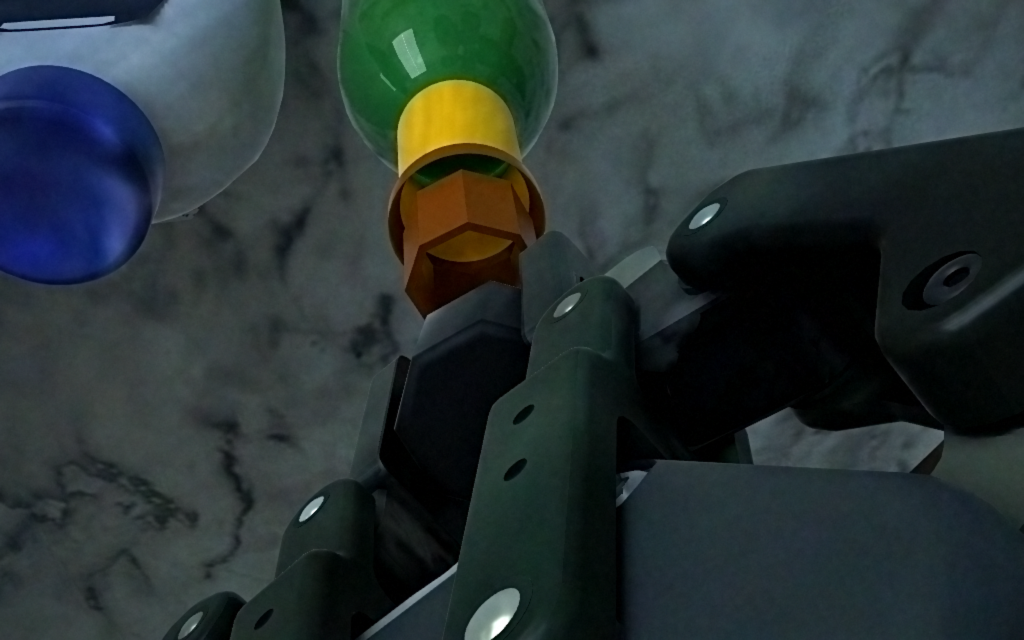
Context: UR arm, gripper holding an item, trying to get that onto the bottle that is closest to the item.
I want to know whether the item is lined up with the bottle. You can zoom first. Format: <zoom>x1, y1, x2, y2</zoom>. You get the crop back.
<zoom>340, 140, 670, 470</zoom>
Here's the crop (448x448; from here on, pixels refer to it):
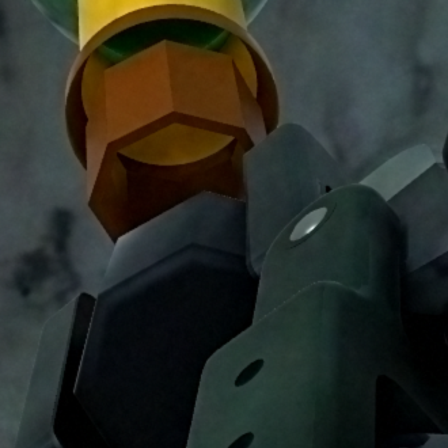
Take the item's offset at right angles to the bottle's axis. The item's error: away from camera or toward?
Away from the camera.
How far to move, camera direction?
3.4 mm toward the camera.
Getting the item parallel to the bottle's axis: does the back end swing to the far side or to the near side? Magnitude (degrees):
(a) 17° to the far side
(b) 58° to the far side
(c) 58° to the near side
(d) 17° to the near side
a
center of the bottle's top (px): (182, 194)
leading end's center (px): (222, 306)
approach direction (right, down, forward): [-0.09, -0.55, 0.83]
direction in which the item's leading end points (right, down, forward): [0.04, -0.30, 0.95]
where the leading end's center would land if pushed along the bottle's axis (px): (209, 215)
